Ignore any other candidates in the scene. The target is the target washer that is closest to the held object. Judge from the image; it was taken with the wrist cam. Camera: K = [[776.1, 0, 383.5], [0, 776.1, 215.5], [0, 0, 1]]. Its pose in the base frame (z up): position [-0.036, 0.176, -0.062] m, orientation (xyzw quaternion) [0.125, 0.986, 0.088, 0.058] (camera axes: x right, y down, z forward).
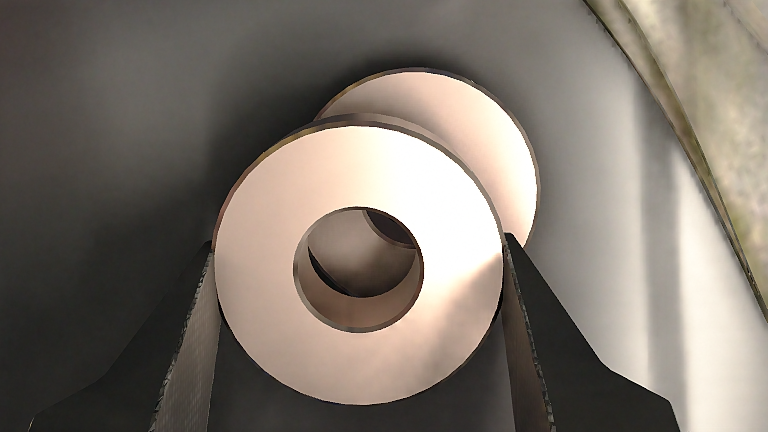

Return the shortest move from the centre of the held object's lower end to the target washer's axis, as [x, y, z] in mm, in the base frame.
[-8.7, -4.3, 0.0]
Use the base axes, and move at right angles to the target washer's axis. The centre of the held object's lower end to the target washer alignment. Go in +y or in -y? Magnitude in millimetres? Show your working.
Move right ≈ 7.3 mm, along [-0.97, 0.26, 0.00]
Move down in the image ≈ -6.4 mm, along [0.26, 0.97, 0.00]
y: 7.3 × 0.26 + -6.4 × 0.97 = -4.3 mm
Answer: 4.3 mm -y
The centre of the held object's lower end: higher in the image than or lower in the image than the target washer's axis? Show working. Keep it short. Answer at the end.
Leading end at [362, 245], target washer at [413, 195]
Gap along the axis ≈ 8.6 mm
Pushed straight on, it lands at [368, 233]
Its miss has a component of 39.2 px down in the image
Scale that way ≈ 6.16 px/mm
Offset = 39.2 / 6.16 = 6.4 mm
Answer: lower
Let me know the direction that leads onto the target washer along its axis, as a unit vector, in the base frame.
[0.00, 0.00, -1.00]
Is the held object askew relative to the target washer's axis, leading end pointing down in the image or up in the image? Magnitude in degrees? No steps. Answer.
1° up
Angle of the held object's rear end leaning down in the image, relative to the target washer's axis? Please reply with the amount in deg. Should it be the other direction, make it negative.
1
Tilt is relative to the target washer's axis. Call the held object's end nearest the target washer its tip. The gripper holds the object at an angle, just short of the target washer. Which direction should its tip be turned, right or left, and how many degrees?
Right, 5 degrees
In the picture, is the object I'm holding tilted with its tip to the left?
Yes
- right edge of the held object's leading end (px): [494, 245]
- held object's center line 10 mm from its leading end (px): [359, 263]
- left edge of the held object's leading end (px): [229, 245]
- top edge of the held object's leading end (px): [361, 112]
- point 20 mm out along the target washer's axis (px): [405, 219]
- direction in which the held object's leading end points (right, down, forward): [0.01, -0.21, 0.98]
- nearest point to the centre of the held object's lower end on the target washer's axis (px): [410, 204]
